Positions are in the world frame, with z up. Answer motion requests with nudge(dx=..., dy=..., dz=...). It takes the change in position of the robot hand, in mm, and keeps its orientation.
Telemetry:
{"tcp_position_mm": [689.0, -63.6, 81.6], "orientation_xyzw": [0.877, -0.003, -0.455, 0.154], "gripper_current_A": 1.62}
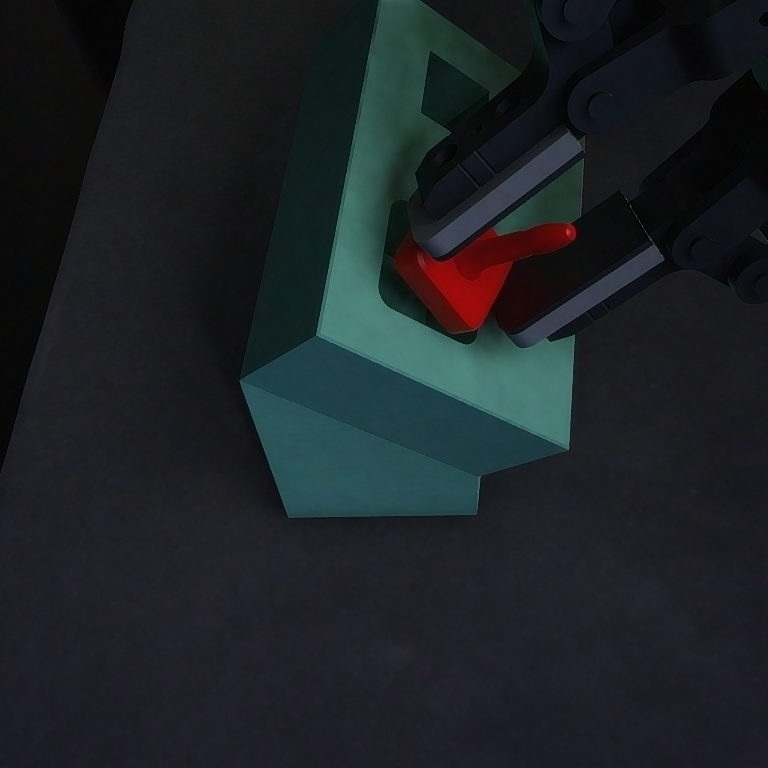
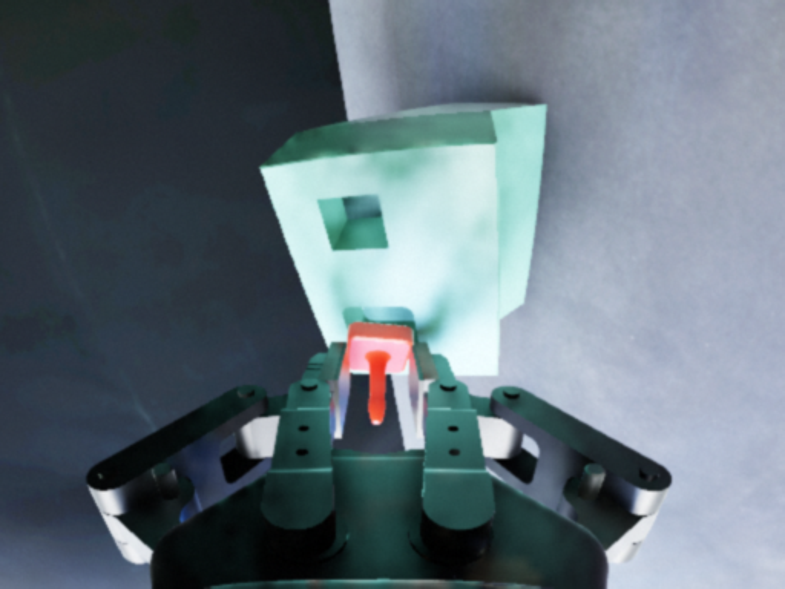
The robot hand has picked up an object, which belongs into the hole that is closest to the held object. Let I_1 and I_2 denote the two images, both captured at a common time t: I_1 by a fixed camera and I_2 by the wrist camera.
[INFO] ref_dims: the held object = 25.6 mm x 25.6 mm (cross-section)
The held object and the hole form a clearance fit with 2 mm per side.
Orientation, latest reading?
[0.877, -0.003, -0.455, 0.154]
